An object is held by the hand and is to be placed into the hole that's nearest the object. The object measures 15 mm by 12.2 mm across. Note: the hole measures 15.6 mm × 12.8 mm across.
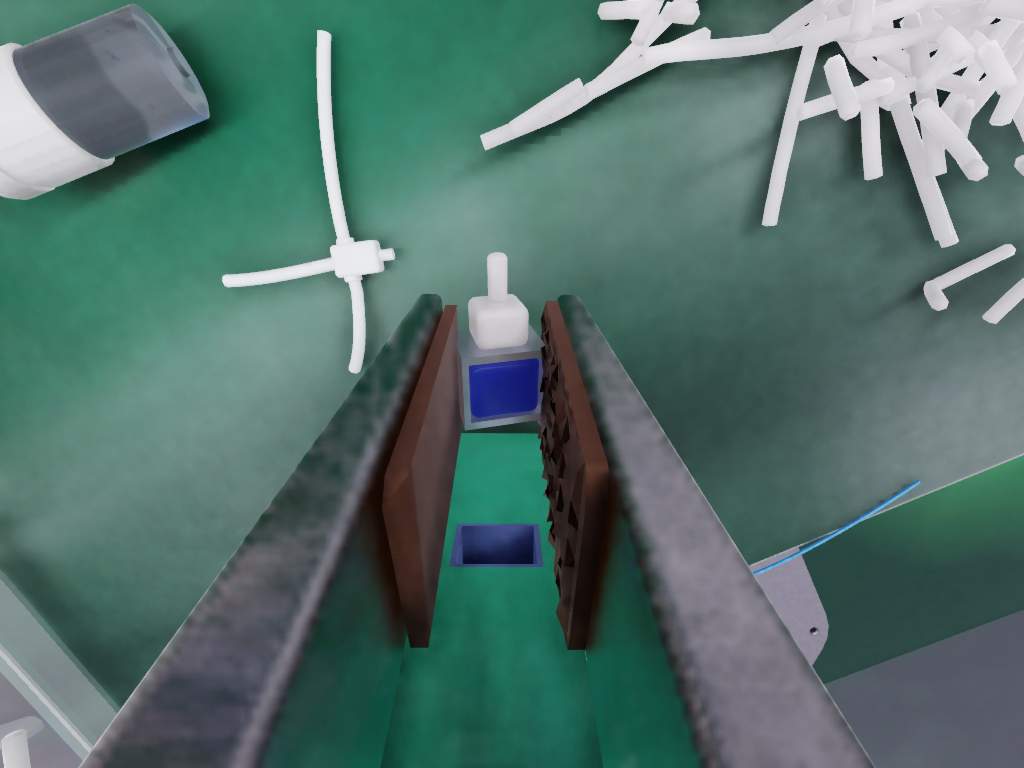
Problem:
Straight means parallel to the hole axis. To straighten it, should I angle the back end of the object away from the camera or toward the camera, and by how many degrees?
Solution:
Away from the camera, 12.8 degrees
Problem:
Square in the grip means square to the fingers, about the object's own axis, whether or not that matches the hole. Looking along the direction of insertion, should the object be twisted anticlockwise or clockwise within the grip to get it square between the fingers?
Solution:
clockwise
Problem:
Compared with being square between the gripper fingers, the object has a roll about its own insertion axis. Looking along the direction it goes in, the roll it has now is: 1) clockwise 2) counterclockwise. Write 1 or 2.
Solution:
2
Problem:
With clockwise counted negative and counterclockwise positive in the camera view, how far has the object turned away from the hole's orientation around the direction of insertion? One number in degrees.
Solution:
+15.0°
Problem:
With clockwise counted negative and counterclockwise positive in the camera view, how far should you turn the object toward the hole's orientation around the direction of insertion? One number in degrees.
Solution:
-15.0°
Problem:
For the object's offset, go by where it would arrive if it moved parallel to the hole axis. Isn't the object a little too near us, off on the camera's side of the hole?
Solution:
No
